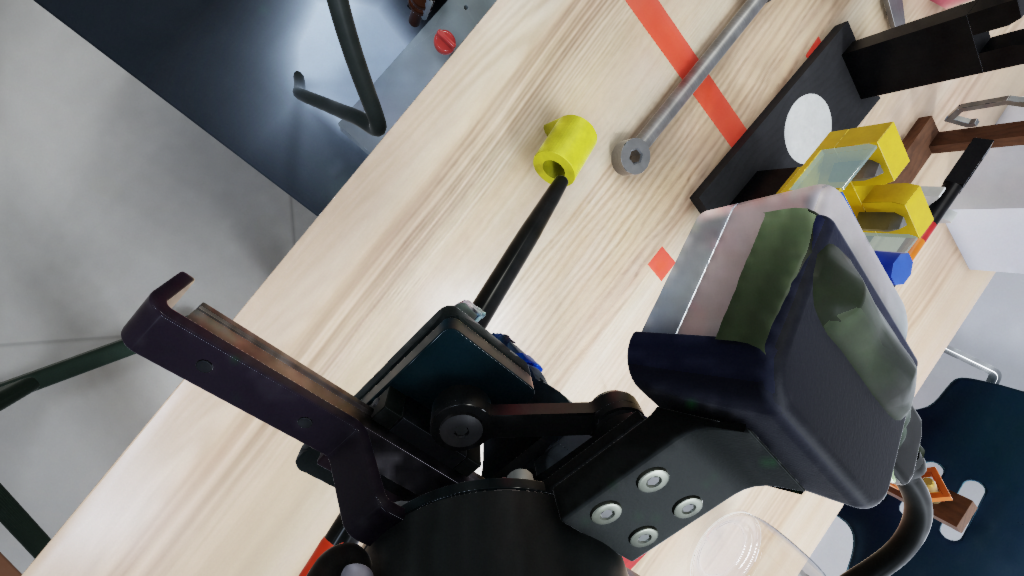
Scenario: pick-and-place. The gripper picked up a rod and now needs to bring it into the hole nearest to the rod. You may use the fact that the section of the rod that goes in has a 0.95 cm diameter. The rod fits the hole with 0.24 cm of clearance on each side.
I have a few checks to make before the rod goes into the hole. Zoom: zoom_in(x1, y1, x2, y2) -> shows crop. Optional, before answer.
zoom_in(510, 120, 610, 220)
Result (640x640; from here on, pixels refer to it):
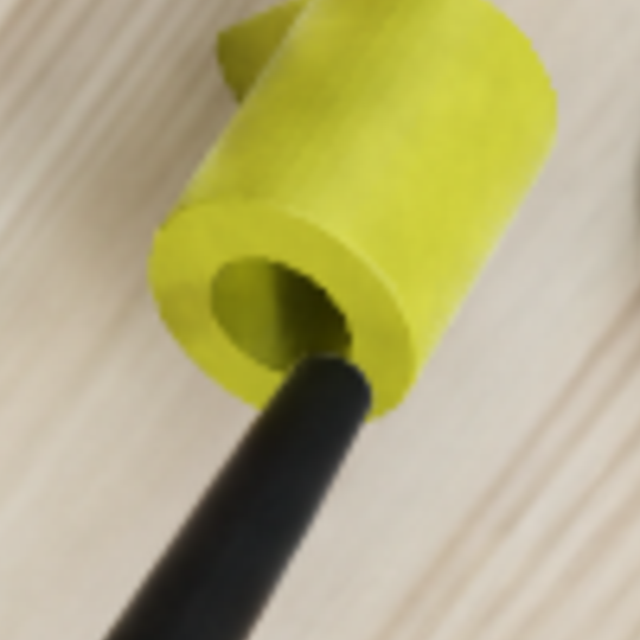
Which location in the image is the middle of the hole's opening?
[279, 319]
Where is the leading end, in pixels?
[339, 377]
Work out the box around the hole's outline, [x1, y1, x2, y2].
[208, 256, 351, 378]
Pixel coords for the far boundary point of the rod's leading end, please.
[322, 402]
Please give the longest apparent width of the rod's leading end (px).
87 px
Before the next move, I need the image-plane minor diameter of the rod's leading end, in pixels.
61 px
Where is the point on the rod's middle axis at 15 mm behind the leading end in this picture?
[269, 491]
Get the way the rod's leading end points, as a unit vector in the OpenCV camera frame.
[0.45, -0.77, 0.45]
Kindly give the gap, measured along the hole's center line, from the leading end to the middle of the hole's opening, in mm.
5 mm
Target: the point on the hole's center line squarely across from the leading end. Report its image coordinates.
[254, 358]
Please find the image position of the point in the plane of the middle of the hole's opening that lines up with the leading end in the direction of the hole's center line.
[363, 337]
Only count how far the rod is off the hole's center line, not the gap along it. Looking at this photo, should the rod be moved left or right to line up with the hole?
It should be moved left.
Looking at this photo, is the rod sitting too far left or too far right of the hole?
It's sitting too far right.
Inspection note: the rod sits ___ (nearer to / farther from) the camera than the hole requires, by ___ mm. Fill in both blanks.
Nearer to, 4 mm
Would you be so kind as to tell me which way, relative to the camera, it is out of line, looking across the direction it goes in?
Toward the camera
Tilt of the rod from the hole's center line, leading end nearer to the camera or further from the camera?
further
